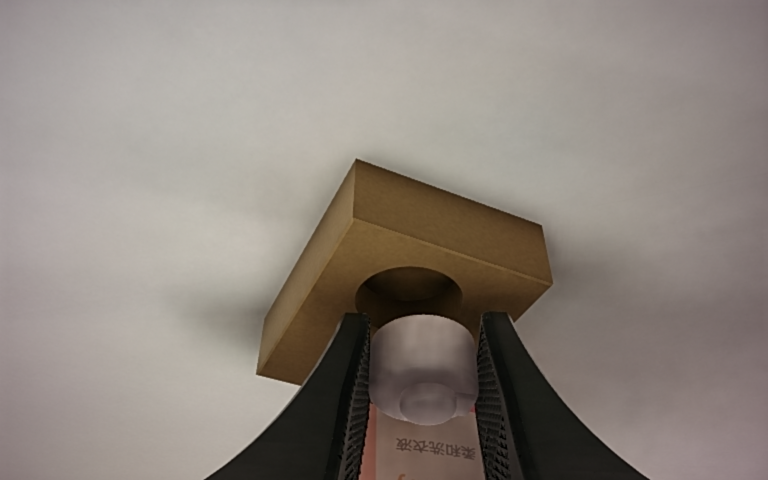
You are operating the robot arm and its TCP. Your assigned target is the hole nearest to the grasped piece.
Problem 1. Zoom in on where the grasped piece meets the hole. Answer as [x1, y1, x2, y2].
[300, 220, 540, 460]
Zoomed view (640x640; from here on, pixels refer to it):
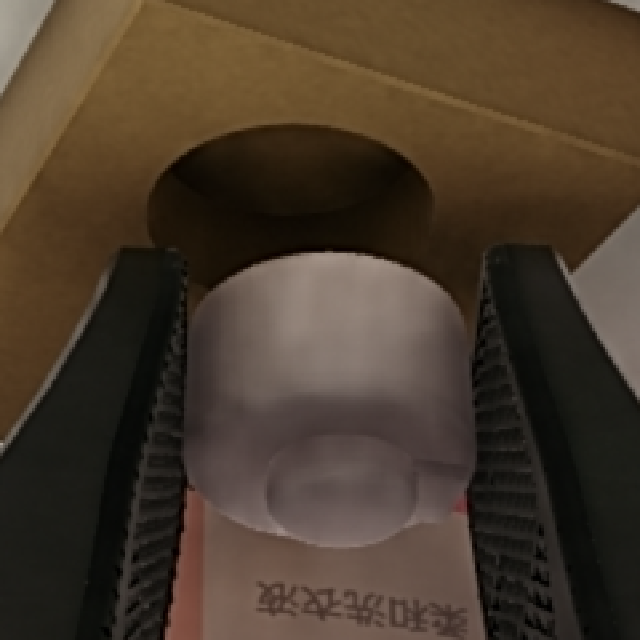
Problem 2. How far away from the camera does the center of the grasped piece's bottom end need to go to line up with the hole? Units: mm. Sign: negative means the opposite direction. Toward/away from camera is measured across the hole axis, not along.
-4.4
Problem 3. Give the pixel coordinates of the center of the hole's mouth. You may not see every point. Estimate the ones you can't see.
[290, 219]
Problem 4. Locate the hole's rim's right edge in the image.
[436, 216]
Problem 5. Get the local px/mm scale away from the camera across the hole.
6.7
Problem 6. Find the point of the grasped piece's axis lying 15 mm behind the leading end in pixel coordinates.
[329, 476]
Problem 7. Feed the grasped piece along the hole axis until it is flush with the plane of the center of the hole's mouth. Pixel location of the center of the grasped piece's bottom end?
[323, 247]
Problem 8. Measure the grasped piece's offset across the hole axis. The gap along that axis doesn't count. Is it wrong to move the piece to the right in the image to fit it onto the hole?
Yes
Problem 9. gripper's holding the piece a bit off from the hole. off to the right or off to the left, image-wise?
to the right
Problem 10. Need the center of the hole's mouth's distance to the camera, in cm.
17.8 cm
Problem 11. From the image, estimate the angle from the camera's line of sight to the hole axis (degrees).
52°
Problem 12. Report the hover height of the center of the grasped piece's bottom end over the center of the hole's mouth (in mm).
9.5 mm
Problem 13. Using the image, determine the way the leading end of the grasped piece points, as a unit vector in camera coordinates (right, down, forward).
[0.02, -0.73, 0.69]
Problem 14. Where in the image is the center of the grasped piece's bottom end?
[326, 331]
